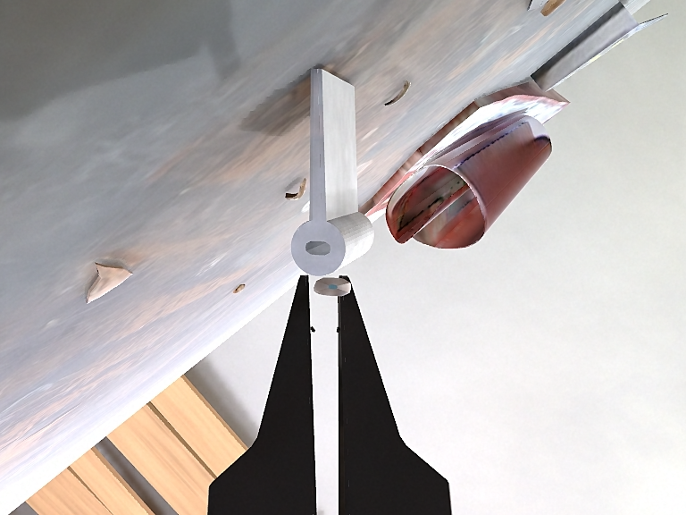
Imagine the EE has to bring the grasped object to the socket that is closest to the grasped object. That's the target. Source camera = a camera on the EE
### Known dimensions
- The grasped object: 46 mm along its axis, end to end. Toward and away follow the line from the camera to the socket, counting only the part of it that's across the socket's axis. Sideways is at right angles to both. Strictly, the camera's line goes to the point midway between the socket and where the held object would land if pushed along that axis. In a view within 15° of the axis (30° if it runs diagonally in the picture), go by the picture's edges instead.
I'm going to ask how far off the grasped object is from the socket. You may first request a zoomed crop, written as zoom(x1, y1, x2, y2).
zoom(210, 190, 480, 460)
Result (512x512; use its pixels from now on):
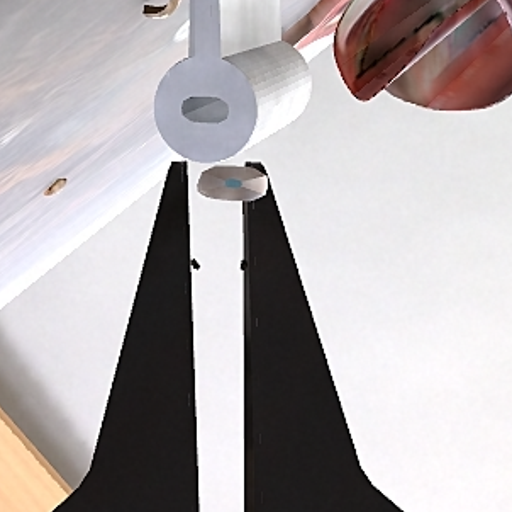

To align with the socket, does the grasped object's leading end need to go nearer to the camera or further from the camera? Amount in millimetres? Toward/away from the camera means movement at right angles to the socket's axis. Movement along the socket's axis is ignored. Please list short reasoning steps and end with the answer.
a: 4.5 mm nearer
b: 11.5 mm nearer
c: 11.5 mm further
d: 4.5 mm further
Leading end at (220, 187), socket at (205, 109)
Gap along the axis ≈ 22.7 mm
Pushed straight in, it lands at (270, 153)
Its miss has a component of 37.6 px nearer to the camera
Scale that way ≈ 8.43 px/mm
Offset = 37.6 / 8.43 = 4.5 mm
So: d

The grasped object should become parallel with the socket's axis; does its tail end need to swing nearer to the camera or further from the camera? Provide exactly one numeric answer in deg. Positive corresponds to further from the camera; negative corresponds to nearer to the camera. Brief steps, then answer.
Leading end at (220, 187)
30 mm back along its center line: (226, 183)
If it were straight, that would be at (118, 255)
The difference has a component of 121.5 px nearer to the camera
At about 12.69 px/mm, that's 121.5 / 12.69 = 9.6 mm
Its tail end leans asin(9.6 / 30) = 19° that way, so its leading end points further from the camera
So: 19

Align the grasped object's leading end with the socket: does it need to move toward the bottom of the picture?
No

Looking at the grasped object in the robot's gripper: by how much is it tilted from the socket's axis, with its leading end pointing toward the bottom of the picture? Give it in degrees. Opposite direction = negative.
2
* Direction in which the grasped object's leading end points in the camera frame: [-0.04, 0.05, 1.00]
